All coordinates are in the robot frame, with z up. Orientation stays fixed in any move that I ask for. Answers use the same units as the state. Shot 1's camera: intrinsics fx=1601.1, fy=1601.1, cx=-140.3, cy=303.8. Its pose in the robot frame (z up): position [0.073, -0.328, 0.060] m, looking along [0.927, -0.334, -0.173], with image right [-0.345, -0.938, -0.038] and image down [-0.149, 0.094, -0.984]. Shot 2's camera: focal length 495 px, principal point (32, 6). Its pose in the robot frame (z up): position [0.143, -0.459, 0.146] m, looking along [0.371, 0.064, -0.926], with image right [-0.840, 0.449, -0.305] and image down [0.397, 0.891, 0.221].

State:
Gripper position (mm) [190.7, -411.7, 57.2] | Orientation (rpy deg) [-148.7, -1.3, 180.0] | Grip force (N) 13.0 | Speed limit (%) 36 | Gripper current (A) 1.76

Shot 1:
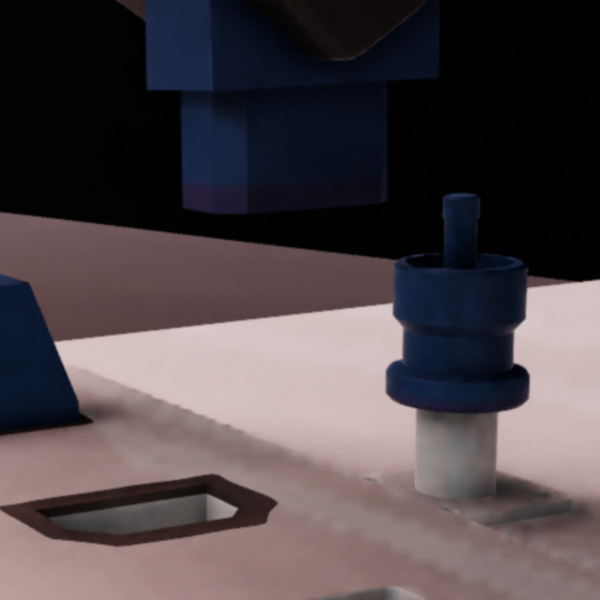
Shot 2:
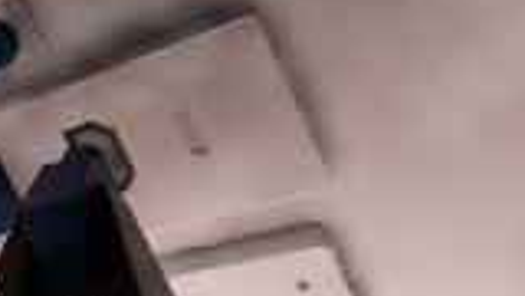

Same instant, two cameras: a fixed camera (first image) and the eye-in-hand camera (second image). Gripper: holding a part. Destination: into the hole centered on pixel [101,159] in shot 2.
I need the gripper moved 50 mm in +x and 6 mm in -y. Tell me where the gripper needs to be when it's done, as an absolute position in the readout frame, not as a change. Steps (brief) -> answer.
Now at [190.7, -411.7, 57.2]
Move by [50.0, -6.0, 0.0]
x: 190.7 + 50.0 = 240.7
y: -411.7 - 6.0 = -417.7
z: 57.2 + 0.0 = 57.2
Answer: [240.7, -417.7, 57.2]
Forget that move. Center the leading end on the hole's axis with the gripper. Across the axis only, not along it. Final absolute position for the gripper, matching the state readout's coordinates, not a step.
[199.1, -402.6, 57.2]
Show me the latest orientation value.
[-148.7, -1.3, 180.0]
